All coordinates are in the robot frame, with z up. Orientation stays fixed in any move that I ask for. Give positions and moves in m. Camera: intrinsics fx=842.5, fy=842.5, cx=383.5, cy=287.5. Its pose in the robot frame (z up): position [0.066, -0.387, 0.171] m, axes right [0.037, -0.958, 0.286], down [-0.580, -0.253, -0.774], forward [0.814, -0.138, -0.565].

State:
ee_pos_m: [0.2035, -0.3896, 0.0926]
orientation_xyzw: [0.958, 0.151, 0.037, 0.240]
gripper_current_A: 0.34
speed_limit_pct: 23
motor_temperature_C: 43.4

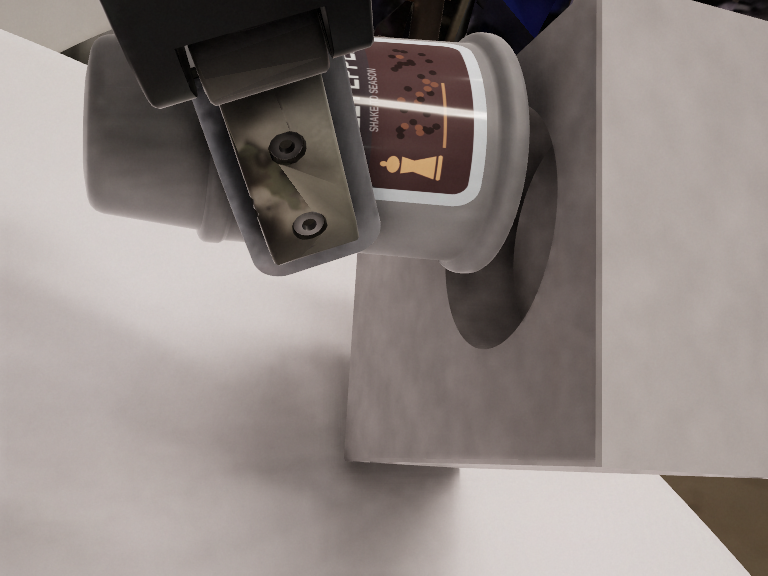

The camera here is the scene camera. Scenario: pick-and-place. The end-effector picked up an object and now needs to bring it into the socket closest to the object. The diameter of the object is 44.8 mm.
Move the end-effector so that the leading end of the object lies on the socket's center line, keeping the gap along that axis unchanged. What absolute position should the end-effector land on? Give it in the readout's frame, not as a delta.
[0.1925, -0.3920, 0.0843]
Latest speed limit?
23%
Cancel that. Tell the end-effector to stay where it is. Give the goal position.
[0.2035, -0.3896, 0.0926]
